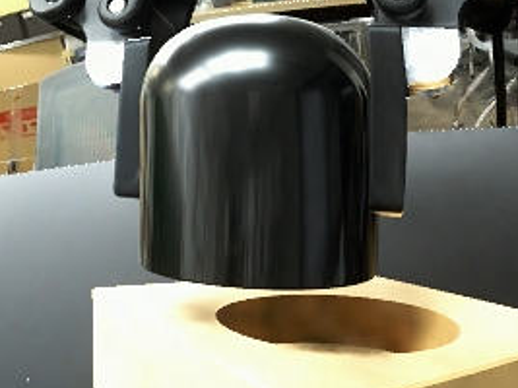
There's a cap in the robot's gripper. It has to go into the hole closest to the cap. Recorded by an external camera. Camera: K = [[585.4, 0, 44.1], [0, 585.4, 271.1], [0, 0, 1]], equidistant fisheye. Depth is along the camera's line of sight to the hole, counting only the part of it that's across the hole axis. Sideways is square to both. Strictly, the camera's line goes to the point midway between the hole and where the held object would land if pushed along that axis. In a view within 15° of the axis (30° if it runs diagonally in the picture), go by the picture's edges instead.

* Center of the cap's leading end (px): [257, 264]
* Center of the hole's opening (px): [338, 318]
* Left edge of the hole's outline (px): [217, 311]
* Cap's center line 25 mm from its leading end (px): [259, 149]
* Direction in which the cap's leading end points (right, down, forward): [0.02, 0.98, 0.19]
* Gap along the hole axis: 10.9 mm
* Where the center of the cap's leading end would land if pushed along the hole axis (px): [255, 312]
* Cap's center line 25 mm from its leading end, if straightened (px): [258, 149]
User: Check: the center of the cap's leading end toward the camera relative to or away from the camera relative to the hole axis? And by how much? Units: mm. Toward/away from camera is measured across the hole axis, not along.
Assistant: Away, 0.9 mm
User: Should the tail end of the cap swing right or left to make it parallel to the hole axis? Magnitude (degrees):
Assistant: Left, 1 deg
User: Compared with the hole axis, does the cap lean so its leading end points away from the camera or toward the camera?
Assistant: Away
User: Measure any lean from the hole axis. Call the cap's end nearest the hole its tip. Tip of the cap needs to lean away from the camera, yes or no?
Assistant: No
